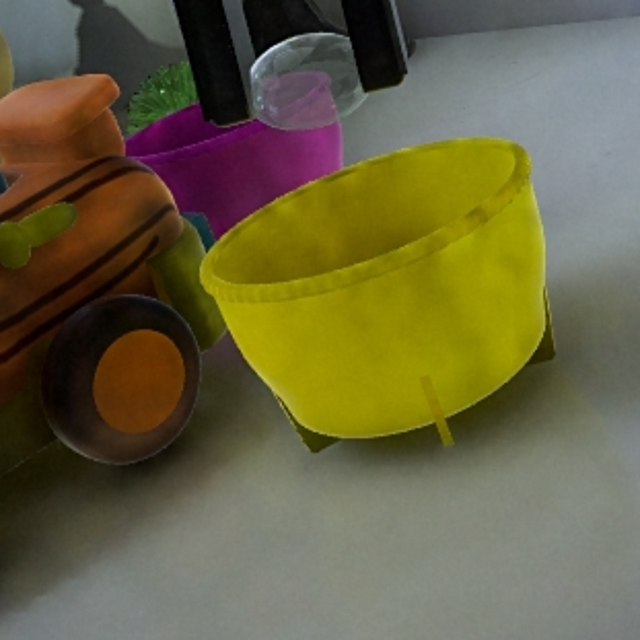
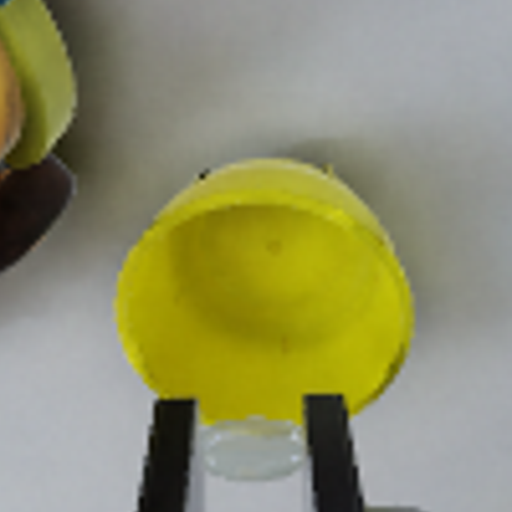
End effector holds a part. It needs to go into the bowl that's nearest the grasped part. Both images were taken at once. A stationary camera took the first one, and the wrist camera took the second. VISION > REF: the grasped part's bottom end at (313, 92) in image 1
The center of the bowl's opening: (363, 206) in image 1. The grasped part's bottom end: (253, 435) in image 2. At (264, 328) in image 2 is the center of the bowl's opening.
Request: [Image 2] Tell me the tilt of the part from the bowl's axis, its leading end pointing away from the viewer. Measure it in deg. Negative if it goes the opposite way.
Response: -25
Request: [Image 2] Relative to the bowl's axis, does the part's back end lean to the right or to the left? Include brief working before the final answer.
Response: Leading end at (253, 435)
10 mm back along its center line: (254, 490)
If it were straight, that would be at (248, 475)
The difference has a component of 7.7 px to the right
At about 5.87 px/mm, that's 7.7 / 5.87 = 1.3 mm
Its back end leans asin(1.3 / 10) = 7° that way, so its leading end points to the left
So: Right
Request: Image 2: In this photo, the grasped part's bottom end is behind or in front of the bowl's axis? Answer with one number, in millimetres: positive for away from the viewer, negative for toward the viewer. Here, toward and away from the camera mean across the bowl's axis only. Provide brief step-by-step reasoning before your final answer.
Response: Image 2: leading end at (253, 435), bowl at (264, 328)
Image 1: leading end at (313, 92), bowl at (363, 206)
Let g be the gap along the axis, d the offset away from image 2's camera, and s the offset to the right in image 2
s ≈ 0.5 mm
In image 2 it looks 19.3 mm out along the axis: 0.57 g + 0.82 d = 19.3
In image 1 it looks 20.0 mm out along the axis: 0.96 g - 0.28 d - 0.07 s = 20.0
Solving: g = 23.1 mm, d = 7.5 mm
So: 7.5
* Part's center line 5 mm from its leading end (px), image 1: (305, 68)
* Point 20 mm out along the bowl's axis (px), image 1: (324, 98)
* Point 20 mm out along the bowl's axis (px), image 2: (256, 392)
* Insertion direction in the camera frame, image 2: [0.00, -0.56, 0.83]
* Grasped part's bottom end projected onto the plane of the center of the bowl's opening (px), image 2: (263, 358)
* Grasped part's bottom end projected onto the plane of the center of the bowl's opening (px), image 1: (360, 221)
